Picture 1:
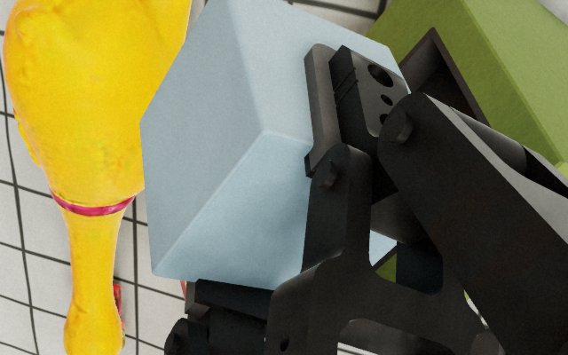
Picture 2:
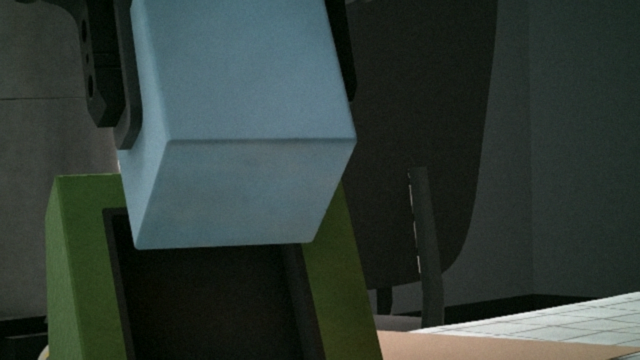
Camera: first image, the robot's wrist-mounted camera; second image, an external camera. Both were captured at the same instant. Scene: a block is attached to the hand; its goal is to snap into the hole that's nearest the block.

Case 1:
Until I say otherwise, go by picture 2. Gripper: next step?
Move the block 13.3 mm right and 18.5 mm to the near side. Then push it straight in.
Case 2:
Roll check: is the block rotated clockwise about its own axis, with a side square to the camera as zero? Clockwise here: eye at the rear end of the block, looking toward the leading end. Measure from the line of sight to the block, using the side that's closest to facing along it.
No
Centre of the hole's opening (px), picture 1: (404, 147)
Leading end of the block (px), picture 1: (361, 174)
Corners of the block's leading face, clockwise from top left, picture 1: (390, 43), (462, 189), (331, 308), (289, 164)
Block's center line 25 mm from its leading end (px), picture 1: (282, 152)
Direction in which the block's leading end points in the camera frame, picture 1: [0.82, 0.21, 0.53]
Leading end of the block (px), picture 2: (208, 169)
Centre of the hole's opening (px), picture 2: (214, 290)
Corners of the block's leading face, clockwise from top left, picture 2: (105, 95), (278, 91), (313, 244), (132, 253)
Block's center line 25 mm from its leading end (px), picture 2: (226, 116)
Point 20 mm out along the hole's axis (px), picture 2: (228, 254)
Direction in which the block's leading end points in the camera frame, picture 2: [-0.24, 0.54, 0.80]
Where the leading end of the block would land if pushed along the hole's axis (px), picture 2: (189, 221)
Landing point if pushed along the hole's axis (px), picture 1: (436, 197)
